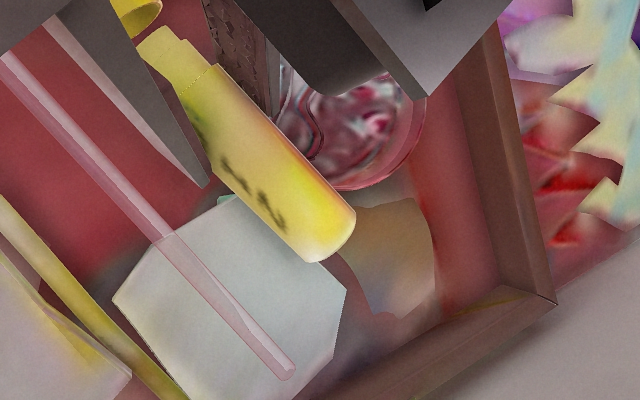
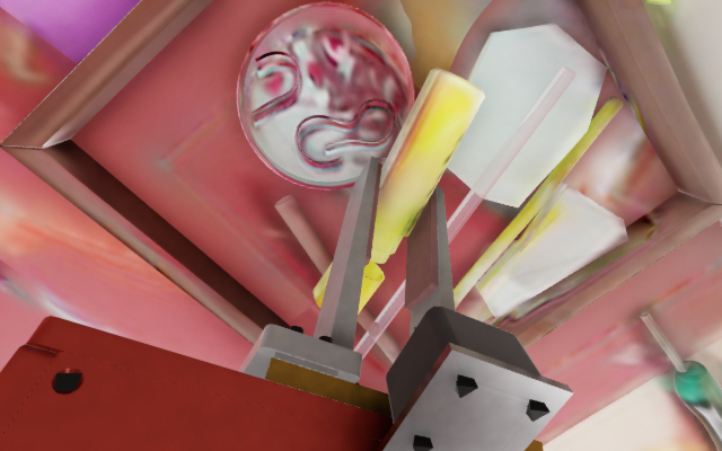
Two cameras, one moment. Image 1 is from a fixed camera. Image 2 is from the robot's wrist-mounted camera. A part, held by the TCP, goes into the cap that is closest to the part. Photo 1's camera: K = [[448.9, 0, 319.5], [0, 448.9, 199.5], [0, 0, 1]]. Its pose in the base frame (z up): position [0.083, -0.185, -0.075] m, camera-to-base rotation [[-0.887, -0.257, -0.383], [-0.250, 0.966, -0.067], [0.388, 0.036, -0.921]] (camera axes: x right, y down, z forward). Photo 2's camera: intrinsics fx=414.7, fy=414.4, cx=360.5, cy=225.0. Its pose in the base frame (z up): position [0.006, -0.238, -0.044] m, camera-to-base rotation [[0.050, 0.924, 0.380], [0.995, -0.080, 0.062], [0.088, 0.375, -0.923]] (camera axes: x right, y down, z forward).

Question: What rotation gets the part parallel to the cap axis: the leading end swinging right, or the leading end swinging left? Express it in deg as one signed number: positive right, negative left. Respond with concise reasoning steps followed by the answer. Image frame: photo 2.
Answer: Leading end at [369, 252]
50 mm back along its center line: [421, 153]
If it were straight, that would be at [434, 161]
The difference has a component of 15.4 px left
At about 2.38 px/mm, that's 15.4 / 2.38 = 6.5 mm
Its tail end leans asin(6.5 / 50) = 7° that way, so its leading end points right
Final answer: -7
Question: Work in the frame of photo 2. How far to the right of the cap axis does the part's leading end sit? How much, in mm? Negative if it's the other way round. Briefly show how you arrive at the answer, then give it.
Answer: Leading end at [369, 252], cap at [362, 264]
Gap along the axis ≈ 6.5 mm
Pushed straight in, it lands at [361, 263]
Its miss has a component of 1.1 px left
Scale that way ≈ 2.17 px/mm
Offset = 1.1 / 2.17 = 0.5 mm
Final answer: -0.5
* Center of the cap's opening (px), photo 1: [127, 28]
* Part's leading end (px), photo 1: [144, 46]
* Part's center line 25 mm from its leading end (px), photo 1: [209, 112]
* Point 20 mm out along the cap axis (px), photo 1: [174, 87]
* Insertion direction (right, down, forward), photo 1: [-0.58, -0.77, -0.25]
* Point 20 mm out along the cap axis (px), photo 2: [386, 230]
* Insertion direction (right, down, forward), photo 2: [-0.54, 0.79, 0.29]
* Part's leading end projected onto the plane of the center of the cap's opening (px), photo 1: [128, 26]
